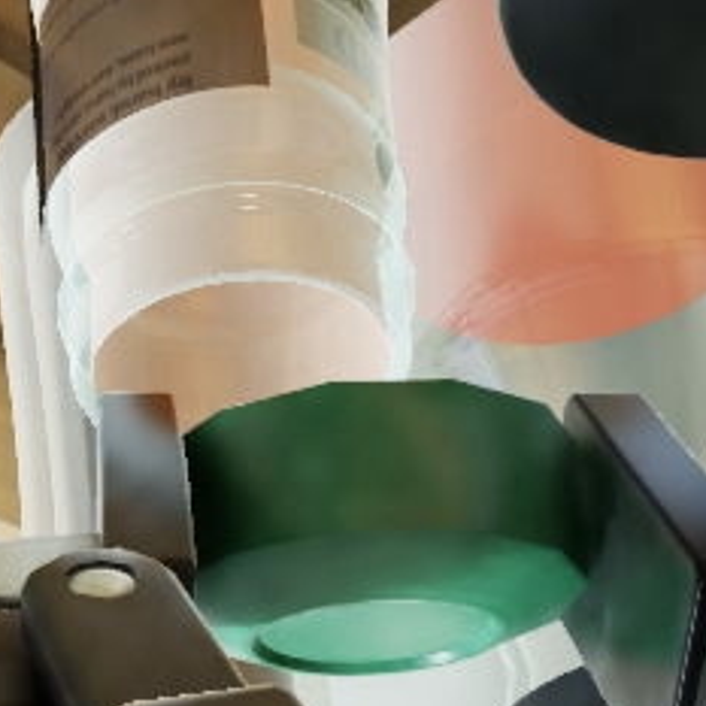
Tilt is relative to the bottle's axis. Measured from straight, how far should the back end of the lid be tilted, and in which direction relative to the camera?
10°, toward the camera
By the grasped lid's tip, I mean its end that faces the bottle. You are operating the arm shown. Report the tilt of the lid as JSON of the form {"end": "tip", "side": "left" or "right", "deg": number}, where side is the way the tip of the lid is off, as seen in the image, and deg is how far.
{"end": "tip", "side": "right", "deg": 2}
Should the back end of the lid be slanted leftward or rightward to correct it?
It should be slanted rightward.
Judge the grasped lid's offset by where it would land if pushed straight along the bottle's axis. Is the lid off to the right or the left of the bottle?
It's off to the right.
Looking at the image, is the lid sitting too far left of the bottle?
No
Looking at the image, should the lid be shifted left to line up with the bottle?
Yes
